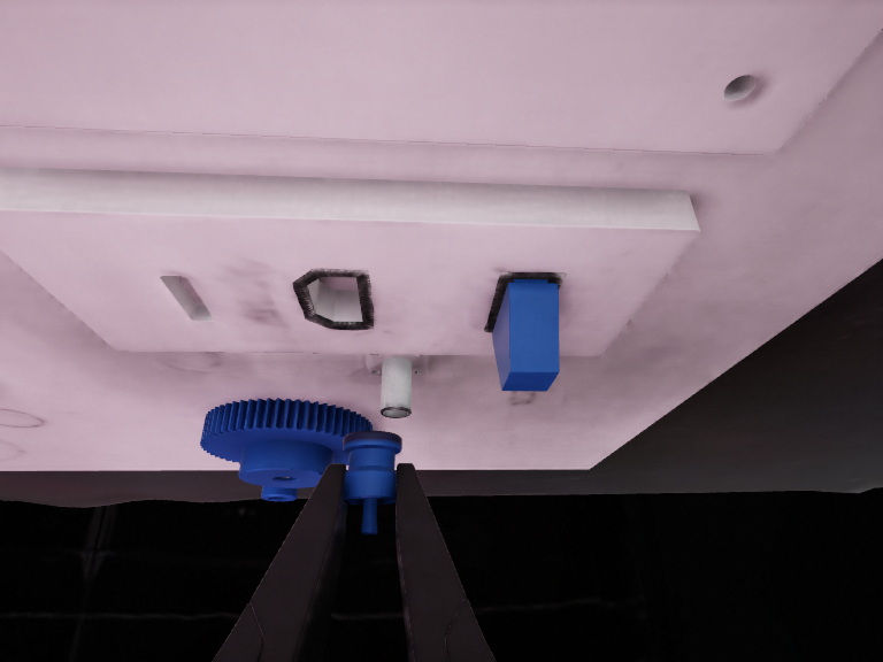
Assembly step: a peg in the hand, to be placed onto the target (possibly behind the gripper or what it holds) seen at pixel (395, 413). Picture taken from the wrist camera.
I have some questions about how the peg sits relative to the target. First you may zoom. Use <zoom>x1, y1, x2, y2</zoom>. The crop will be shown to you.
<zoom>240, 320, 480, 560</zoom>
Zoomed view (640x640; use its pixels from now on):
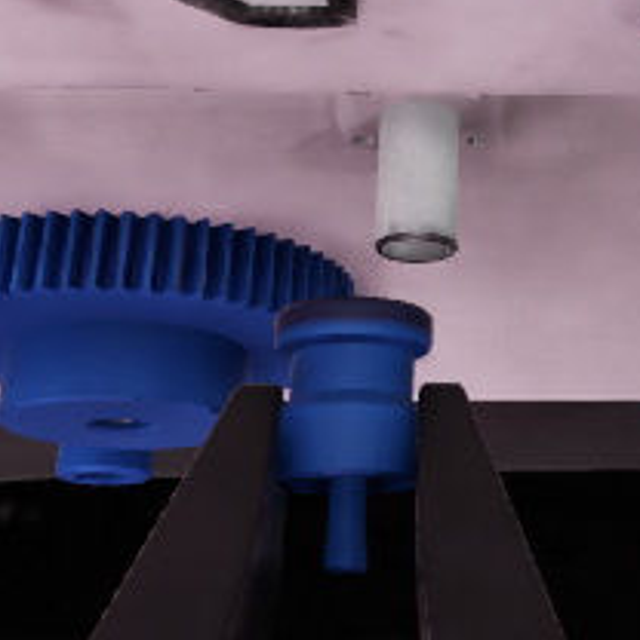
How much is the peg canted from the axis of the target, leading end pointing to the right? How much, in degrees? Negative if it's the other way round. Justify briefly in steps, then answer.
Leading end at (354, 314)
20 mm back along its center line: (346, 545)
If it were straight, that would be at (344, 544)
The difference has a component of 1.4 px to the right
At about 11.82 px/mm, that's 1.4 / 11.82 = 0.1 mm
Its tail end leans asin(0.1 / 20) = 0° that way
Answer: 0
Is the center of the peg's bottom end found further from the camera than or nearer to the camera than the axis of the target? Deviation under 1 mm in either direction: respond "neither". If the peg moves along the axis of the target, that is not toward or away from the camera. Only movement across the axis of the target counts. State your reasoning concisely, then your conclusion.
Leading end at (354, 314), target at (416, 251)
Gap along the axis ≈ 9.2 mm
Pushed straight on, it lands at (359, 220)
Its miss has a component of 29.4 px nearer to the camera
Scale that way ≈ 3.39 px/mm
Offset = 29.4 / 3.39 = 8.7 mm
Answer: nearer
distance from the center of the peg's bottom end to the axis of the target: 10.4 mm
